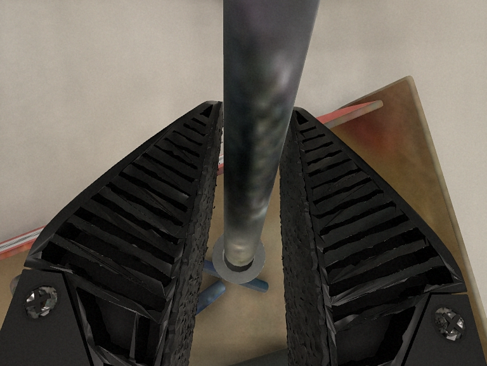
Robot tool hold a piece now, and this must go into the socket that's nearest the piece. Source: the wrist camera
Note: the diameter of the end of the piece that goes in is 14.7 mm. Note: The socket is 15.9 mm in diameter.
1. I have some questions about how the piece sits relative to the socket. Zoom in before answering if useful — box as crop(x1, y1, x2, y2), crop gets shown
crop(160, 170, 310, 320)
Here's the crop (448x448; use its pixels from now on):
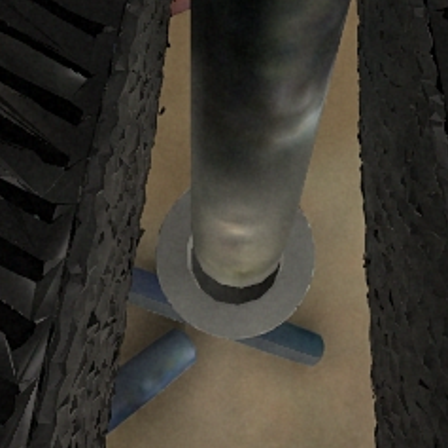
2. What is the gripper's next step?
Swing the piece's back end 3° left and 17° down in the image, pivoting on its leading end. Then slide it straight in.
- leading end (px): [238, 246]
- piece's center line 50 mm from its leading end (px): [261, 55]
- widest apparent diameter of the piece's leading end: 89 px
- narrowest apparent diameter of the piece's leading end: 84 px
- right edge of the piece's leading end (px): [283, 247]
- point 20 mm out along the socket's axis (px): [235, 243]
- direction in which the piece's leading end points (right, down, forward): [-0.06, 0.59, 0.81]
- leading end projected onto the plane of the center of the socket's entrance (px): [238, 250]
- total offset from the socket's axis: 1 mm
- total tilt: 18°
